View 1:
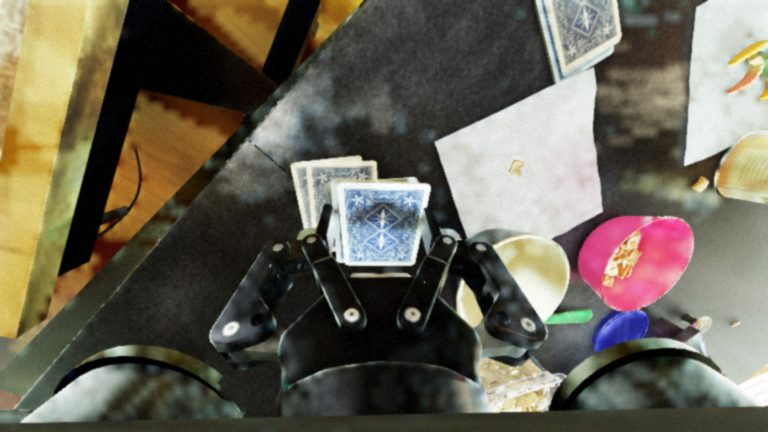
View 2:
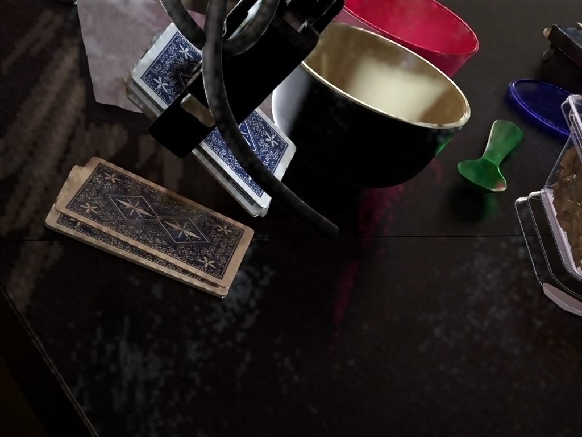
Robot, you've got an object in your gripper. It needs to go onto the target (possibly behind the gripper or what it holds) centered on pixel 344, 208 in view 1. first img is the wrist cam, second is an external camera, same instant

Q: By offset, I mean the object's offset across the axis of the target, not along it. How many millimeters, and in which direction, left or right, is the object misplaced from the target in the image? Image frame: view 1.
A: 23.1 mm, right
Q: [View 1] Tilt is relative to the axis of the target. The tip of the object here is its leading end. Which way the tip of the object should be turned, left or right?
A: It should be turned to the left.
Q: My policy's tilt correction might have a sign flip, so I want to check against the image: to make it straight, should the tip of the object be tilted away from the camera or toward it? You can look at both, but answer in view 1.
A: The tip should be tilted away from the camera.
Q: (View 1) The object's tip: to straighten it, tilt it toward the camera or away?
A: Away, by 21°.
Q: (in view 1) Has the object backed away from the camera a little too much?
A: Yes
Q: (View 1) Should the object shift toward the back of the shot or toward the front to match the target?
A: Toward the front
